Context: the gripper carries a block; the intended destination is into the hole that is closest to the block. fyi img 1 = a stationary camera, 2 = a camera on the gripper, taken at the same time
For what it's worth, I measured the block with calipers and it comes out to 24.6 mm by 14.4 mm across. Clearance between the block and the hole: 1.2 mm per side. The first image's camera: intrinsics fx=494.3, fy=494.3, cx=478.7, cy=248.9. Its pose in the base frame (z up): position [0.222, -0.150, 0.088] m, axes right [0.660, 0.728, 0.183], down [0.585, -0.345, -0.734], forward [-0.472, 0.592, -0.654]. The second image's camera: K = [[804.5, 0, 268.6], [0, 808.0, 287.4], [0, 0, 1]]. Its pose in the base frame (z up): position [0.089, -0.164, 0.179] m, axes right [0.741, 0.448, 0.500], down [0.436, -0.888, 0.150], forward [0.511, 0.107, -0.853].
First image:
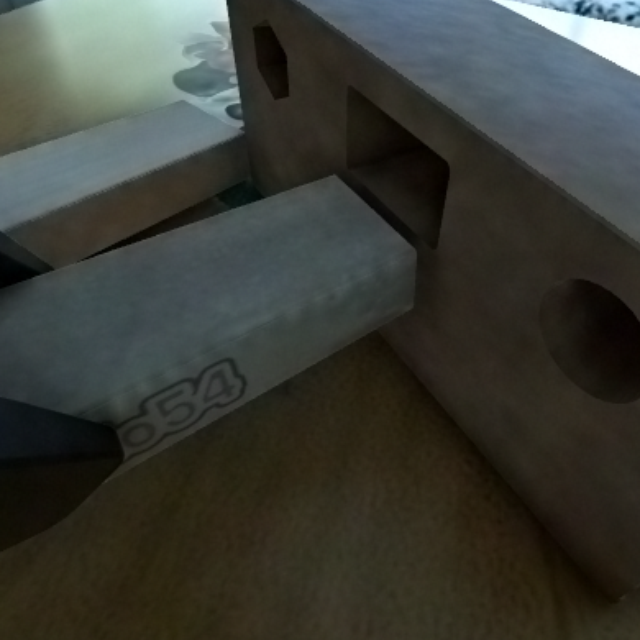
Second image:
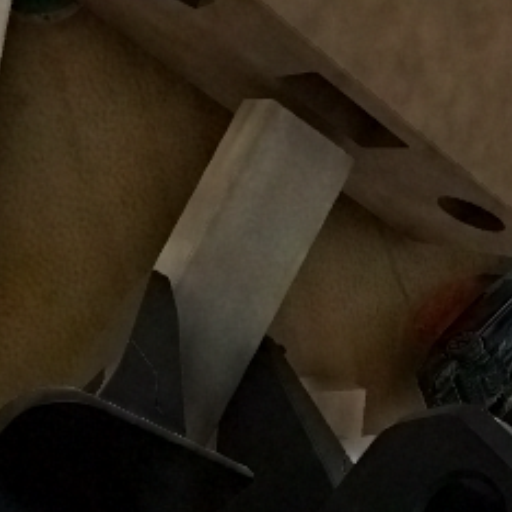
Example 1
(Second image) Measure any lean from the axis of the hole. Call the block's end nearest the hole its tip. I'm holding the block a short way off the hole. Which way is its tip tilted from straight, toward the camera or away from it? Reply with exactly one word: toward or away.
toward
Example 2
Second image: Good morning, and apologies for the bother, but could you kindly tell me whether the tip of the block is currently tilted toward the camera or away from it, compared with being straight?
Toward
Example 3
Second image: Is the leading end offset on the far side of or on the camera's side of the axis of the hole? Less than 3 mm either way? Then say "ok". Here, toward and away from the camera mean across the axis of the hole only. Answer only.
Far side
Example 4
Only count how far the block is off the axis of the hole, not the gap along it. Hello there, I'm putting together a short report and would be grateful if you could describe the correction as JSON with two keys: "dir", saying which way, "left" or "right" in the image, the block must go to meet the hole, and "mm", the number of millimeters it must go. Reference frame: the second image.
{"dir": "right", "mm": 6}
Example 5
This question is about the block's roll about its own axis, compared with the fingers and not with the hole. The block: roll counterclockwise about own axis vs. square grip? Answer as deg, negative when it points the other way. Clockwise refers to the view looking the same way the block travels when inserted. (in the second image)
0
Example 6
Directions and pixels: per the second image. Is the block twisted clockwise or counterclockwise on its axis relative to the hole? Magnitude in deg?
Counterclockwise, 1°
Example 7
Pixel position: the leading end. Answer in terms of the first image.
(373, 240)
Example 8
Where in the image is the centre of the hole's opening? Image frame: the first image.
(391, 166)
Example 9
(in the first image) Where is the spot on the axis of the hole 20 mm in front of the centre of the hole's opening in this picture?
(270, 202)
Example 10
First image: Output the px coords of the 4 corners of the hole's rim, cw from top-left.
(347, 82), (451, 164), (436, 253), (346, 168)
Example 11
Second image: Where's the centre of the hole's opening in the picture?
(341, 112)
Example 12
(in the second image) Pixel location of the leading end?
(300, 129)
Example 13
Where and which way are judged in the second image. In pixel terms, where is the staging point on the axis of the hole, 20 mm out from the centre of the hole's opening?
(297, 200)
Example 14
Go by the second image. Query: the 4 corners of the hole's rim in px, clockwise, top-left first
(270, 77), (316, 71), (411, 148), (362, 148)
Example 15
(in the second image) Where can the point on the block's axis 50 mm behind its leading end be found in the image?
(190, 335)
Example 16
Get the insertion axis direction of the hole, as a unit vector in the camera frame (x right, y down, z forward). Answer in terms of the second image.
[0.45, -0.89, 0.11]
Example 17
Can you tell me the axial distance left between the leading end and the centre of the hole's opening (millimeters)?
3 mm
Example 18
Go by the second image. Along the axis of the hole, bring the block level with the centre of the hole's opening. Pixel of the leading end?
(306, 117)
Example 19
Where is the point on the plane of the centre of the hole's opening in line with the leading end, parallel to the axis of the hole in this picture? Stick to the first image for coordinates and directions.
(388, 234)
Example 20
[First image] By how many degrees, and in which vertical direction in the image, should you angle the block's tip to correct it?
3° down
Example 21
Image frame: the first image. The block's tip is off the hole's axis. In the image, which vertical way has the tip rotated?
Up
